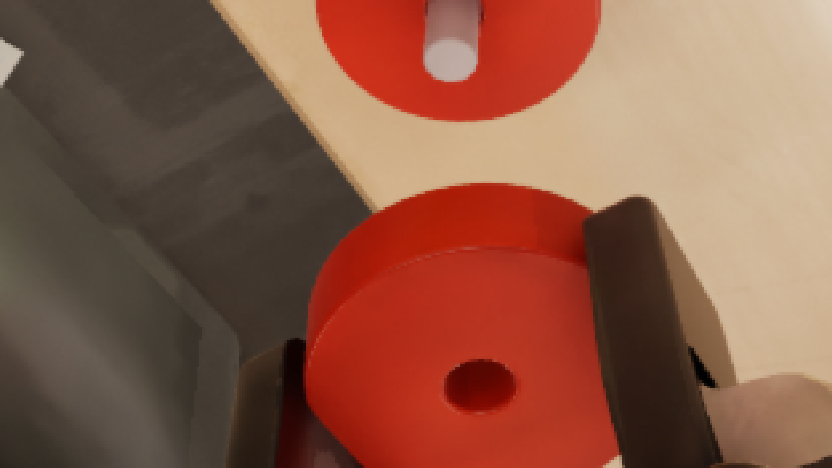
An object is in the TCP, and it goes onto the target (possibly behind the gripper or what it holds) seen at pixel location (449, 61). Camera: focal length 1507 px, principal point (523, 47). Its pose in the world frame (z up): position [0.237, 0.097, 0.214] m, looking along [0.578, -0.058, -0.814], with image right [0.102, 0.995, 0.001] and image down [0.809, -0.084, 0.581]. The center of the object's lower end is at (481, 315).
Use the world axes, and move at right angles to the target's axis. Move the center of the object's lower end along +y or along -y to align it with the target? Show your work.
Move right ≈ -5.0 mm, along [0.16, 0.99, 0.00]
Move farther from the camera ≈ -8.2 mm, along [0.99, -0.16, 0.00]
y: -5.0 × 0.99 + -8.2 × -0.16 = -3.6 mm
So: -y
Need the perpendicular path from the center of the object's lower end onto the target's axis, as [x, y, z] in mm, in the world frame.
[-8.9, -3.6, 0.0]
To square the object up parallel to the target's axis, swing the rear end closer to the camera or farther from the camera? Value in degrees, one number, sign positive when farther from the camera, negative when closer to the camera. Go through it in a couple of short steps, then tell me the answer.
If it were straight, the object would be seen about 46° from end-on
It's seen about 43° from end-on
Its rear end leans 46 - 43 = 3° closer to the camera, so its leading end points farther from the camera
So: +3
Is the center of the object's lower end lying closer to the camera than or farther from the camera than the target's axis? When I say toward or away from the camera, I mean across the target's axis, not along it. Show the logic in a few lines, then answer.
Leading end at (481, 315), target at (449, 61)
Gap along the axis ≈ 35.0 mm
Pushed straight on, it lands at (487, 115)
Its miss has a component of 52.2 px farther from the camera
Scale that way ≈ 6.37 px/mm
Offset = 52.2 / 6.37 = 8.2 mm
So: Farther
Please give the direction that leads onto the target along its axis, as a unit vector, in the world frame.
[0.00, 0.00, -1.00]
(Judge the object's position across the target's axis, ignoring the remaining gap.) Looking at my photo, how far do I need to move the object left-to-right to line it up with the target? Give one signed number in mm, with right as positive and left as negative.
-5.0 mm
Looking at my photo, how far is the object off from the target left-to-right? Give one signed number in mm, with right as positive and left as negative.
+5.0 mm
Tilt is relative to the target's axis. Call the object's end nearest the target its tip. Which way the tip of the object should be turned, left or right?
It should be turned to the right.
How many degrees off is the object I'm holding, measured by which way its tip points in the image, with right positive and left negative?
-3°
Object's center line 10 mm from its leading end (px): (485, 383)
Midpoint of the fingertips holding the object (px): (479, 329)
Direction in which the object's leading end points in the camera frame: [-0.06, -0.54, 0.84]
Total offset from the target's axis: 9.6 mm
